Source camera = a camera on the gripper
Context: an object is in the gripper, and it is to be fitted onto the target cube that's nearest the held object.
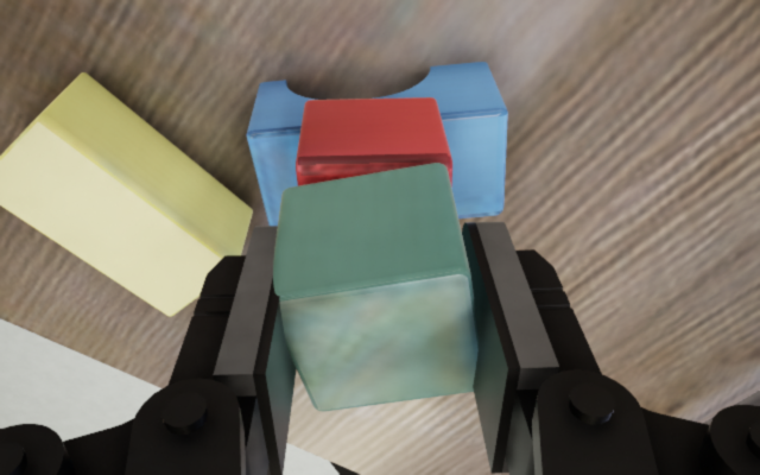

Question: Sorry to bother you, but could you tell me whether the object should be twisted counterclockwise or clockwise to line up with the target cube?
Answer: Clockwise
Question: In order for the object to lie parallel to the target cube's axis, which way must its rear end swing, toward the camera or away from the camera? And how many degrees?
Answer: Toward, 4 degrees
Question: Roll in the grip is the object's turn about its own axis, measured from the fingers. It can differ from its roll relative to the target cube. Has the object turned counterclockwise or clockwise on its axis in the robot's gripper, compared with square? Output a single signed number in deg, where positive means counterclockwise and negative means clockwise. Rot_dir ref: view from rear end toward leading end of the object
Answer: 10
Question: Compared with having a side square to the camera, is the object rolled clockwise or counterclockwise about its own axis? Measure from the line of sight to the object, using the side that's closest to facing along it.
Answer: Counterclockwise
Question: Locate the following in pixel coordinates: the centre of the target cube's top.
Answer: [376, 228]
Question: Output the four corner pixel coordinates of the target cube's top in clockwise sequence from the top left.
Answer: [294, 167], [456, 163], [448, 282], [307, 285]
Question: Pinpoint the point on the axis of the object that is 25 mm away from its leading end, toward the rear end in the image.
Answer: [381, 331]
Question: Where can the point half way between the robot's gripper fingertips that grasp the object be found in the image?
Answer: [380, 286]
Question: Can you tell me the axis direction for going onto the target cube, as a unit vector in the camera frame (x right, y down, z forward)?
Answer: [-0.02, -0.59, 0.81]
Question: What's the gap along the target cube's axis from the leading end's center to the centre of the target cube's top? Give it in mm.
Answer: 1 mm
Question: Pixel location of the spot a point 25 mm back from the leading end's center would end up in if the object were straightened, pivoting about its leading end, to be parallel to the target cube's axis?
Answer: [380, 324]
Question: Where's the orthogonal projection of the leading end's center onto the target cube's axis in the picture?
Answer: [377, 232]
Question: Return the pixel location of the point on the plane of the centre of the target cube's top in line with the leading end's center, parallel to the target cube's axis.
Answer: [377, 230]
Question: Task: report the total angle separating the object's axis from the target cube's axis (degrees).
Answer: 4 degrees
